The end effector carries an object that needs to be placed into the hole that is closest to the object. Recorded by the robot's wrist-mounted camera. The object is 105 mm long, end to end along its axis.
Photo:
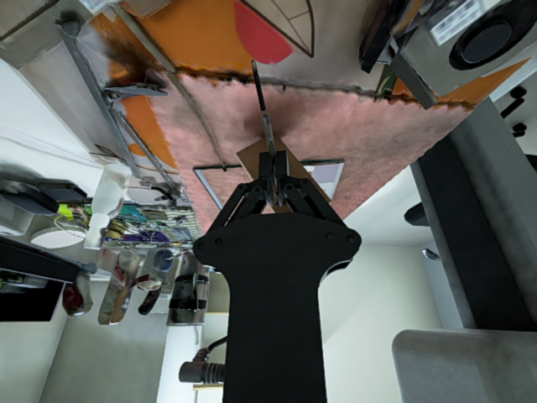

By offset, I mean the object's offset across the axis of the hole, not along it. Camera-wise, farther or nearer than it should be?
Nearer
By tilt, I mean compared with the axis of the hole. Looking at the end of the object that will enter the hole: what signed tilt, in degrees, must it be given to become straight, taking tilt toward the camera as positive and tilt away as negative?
-9.3°
